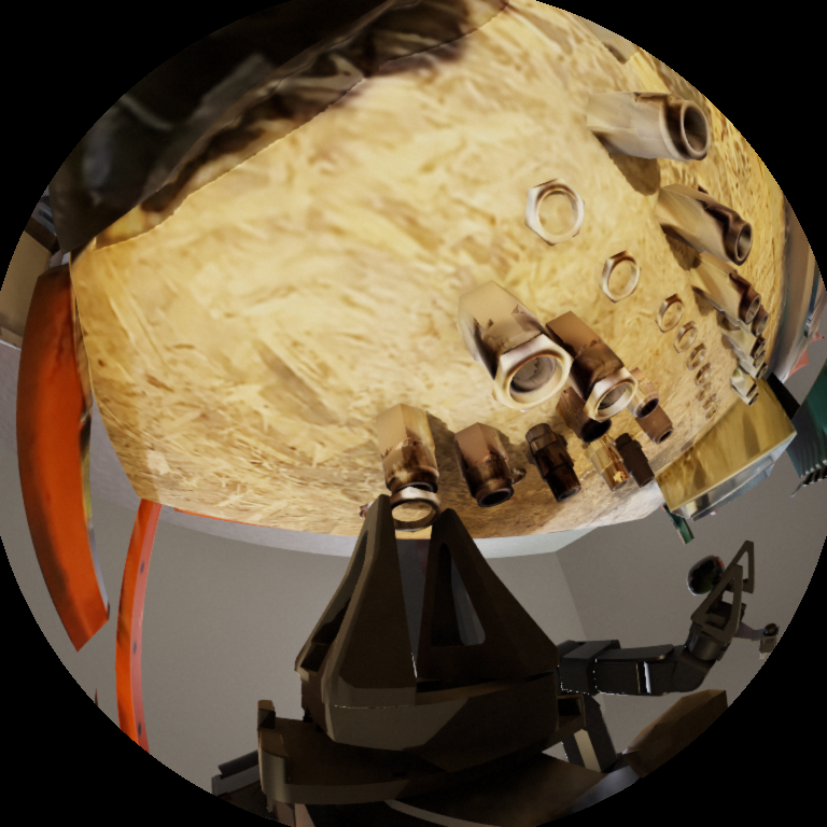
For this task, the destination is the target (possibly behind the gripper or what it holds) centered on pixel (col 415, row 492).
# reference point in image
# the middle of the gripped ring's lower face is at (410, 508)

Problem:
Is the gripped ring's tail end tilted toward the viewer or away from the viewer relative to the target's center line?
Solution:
toward

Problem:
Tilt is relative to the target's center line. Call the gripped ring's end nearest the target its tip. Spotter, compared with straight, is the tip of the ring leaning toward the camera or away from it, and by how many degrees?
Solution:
Away from the camera, 13.0°
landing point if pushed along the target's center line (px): (407, 493)
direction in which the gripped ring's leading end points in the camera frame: [-0.12, -0.55, 0.83]

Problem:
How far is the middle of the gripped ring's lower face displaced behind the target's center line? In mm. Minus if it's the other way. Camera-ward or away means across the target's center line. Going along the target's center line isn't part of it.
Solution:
-1

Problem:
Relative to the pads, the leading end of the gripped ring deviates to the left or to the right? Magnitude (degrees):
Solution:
Hard to tell from this view: somewhere between 6.0° left and 24.0° right. A closer look or another angle would help.
